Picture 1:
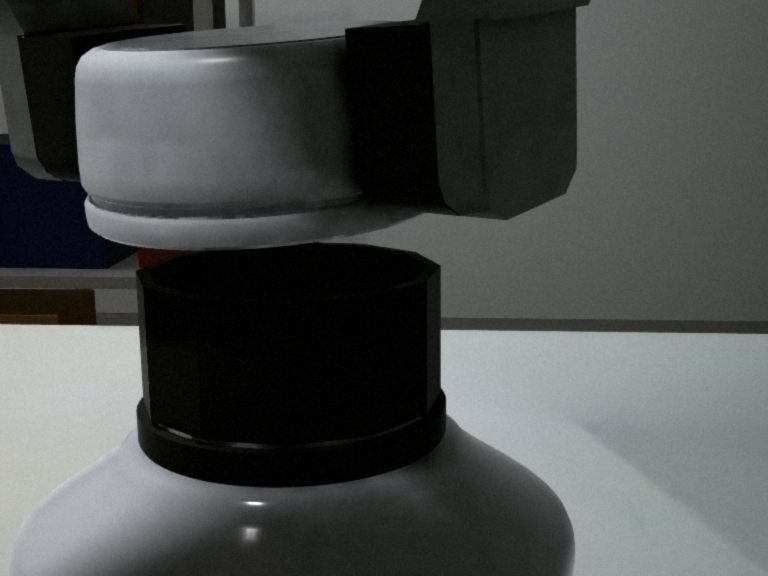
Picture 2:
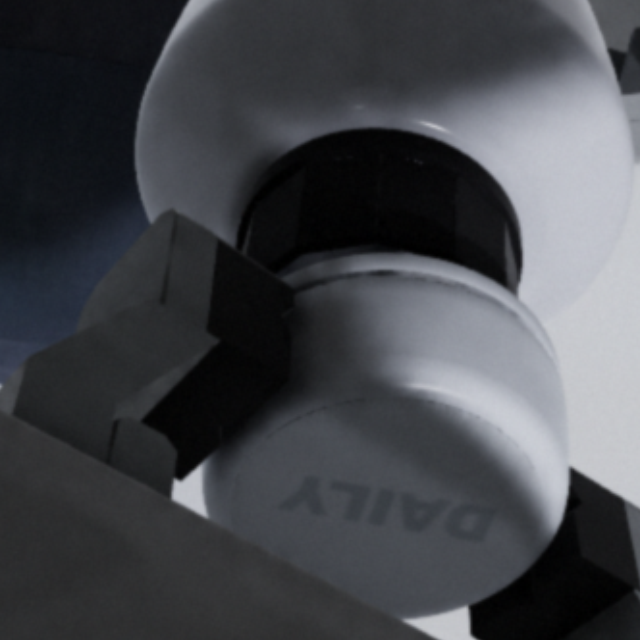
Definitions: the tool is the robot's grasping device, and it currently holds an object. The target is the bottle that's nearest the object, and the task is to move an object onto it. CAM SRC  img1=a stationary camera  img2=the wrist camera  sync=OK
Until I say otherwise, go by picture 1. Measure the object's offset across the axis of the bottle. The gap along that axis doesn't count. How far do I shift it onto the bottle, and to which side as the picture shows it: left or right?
2 mm to the right
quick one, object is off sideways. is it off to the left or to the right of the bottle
to the left
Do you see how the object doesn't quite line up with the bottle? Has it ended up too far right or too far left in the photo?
It's ended up too far left.
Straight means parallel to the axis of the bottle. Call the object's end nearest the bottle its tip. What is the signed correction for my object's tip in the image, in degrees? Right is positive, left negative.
-4°
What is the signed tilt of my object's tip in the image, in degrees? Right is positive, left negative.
4°
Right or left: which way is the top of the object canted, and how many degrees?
Left, 4 degrees
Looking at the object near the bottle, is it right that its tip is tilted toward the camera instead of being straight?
No
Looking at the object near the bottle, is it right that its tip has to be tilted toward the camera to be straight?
Yes
